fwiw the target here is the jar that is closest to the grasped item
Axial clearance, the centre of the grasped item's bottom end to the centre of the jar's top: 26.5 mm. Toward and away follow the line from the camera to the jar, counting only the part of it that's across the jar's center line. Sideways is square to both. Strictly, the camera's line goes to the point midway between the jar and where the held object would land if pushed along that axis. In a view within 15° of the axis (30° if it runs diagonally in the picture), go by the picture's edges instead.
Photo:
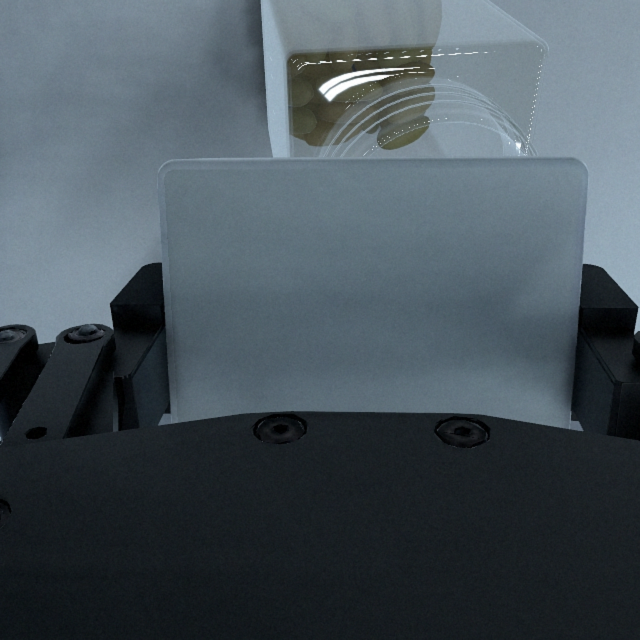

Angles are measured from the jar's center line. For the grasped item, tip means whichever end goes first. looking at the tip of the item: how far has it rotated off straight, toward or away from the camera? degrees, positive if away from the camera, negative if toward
+26°
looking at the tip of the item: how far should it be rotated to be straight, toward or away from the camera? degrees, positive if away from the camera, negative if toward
-26°
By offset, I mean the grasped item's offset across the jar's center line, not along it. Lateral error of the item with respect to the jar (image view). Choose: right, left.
Left
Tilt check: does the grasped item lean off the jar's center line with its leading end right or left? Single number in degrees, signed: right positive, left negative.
1
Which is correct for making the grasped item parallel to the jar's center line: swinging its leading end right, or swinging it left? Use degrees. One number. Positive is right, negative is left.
-1
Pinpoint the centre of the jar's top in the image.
(438, 224)
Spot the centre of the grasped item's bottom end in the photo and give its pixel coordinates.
(368, 325)
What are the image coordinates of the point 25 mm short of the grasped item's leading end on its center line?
(366, 366)
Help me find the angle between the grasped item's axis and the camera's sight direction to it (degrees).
14°
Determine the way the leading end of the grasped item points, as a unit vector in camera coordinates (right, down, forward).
[0.07, -0.23, 0.97]
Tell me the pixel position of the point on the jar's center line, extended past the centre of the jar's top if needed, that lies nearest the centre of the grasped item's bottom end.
(477, 297)
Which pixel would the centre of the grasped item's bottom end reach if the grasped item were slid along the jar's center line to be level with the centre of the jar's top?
(345, 247)
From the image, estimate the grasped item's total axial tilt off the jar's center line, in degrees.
26°
